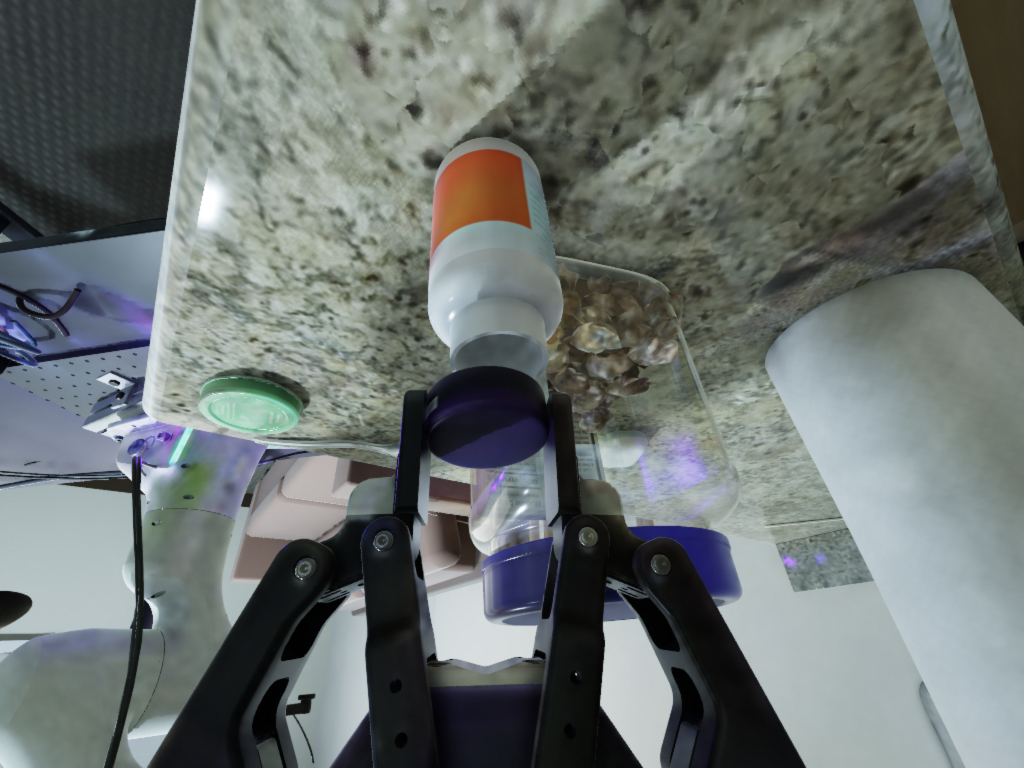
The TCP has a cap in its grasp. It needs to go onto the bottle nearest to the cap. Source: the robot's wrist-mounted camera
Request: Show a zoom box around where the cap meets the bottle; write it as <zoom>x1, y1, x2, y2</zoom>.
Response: <zoom>400, 300, 600, 500</zoom>
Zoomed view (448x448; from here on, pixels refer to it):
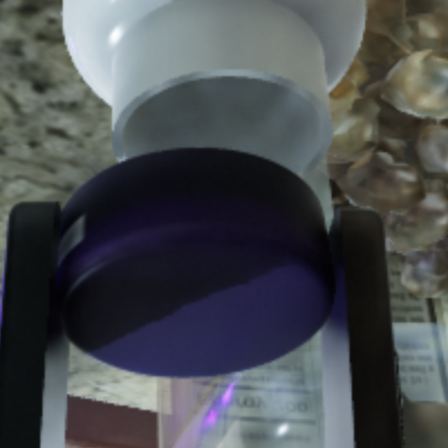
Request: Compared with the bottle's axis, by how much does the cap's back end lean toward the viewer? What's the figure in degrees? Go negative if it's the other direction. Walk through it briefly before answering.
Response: If it were straight, the cap would be seen about 59° from end-on
It's seen about 54° from end-on
Its back end leans 59 - 54 = 5° toward the viewer, so its leading end points away from the viewer
Answer: +5
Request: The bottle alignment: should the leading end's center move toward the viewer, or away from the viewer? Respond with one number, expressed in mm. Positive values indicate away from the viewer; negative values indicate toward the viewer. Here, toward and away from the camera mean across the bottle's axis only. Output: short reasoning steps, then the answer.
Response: Leading end at (192, 231), bottle at (223, 141)
Gap along the axis ≈ 12.7 mm
Pushed straight on, it lands at (189, 162)
Its miss has a component of 19.3 px away from the viewer
Scale that way ≈ 3.72 px/mm
Offset = 19.3 / 3.72 = 5.2 mm
Answer: -5.2
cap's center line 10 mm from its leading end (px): (195, 288)
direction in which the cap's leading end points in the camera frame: [-0.08, -0.78, 0.62]
